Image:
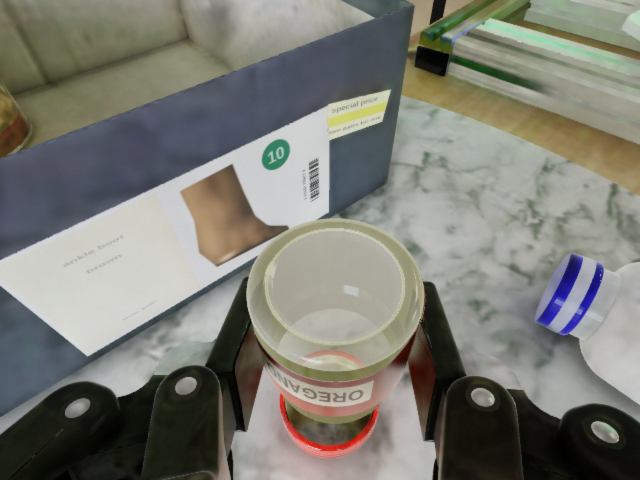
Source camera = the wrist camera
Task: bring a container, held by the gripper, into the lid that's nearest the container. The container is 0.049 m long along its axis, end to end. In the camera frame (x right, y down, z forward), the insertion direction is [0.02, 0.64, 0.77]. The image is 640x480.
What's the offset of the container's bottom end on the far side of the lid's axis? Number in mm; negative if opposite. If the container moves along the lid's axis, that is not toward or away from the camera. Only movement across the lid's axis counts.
-4.7

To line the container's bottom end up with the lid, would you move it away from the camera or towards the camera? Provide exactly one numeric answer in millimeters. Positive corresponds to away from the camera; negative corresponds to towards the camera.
+4.7
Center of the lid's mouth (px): (329,395)
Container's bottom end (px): (334,361)
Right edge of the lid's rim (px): (375,396)
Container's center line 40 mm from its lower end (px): (334,297)
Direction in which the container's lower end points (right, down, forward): [0.03, 0.64, 0.76]
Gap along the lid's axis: 48.4 mm
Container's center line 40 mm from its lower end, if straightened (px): (334,298)
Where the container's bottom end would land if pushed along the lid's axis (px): (333,406)
